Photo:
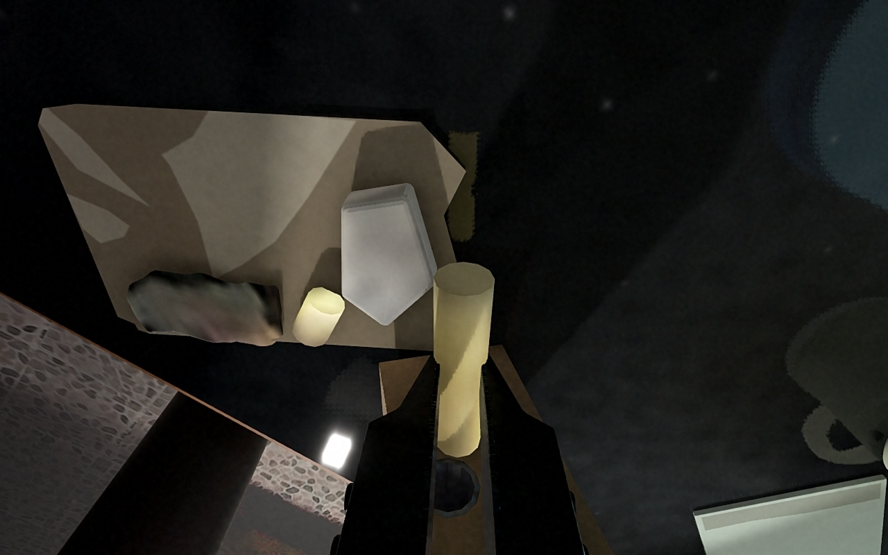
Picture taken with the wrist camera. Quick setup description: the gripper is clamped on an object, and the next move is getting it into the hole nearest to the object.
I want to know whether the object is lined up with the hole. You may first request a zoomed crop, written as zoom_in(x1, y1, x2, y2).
zoom_in(300, 240, 580, 520)
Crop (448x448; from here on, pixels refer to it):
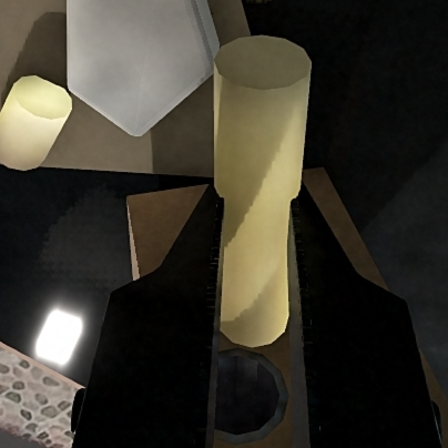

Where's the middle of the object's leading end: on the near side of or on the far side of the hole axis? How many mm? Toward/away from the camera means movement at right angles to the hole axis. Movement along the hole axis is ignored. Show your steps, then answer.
Leading end at [251, 314], hole at [237, 393]
Gap along the axis ≈ 20.9 mm
Pushed straight in, it lands at [248, 380]
Its miss has a component of 13.4 px to the far side
Scale that way ≈ 4.55 px/mm
Offset = 13.4 / 4.55 = 2.9 mm
=> far side, 2.9 mm

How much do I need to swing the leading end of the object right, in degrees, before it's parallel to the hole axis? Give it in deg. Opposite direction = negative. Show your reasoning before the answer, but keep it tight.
Leading end at [251, 314]
50 mm back along its center line: [260, 105]
If it were straight, that would be at [264, 98]
The difference has a component of 3.4 px left
At about 6.66 px/mm, that's 3.4 / 6.66 = 0.5 mm
Its rear end leans asin(0.5 / 50) = 1° that way, so its leading end points right
=> -1

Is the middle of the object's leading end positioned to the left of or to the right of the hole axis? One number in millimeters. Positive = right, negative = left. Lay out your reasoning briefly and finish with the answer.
Leading end at [251, 314], hole at [237, 393]
Gap along the axis ≈ 20.9 mm
Pushed straight in, it lands at [248, 380]
Its miss has a component of 10.3 px right
Scale that way ≈ 4.91 px/mm
Offset = 10.3 / 4.91 = 2.1 mm
=> +2.1

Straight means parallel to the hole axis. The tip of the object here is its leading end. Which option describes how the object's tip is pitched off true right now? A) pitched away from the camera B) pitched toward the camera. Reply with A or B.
A

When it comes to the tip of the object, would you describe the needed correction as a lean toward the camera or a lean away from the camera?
Toward

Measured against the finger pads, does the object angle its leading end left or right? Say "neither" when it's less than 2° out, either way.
neither

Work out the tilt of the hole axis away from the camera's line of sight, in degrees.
32°
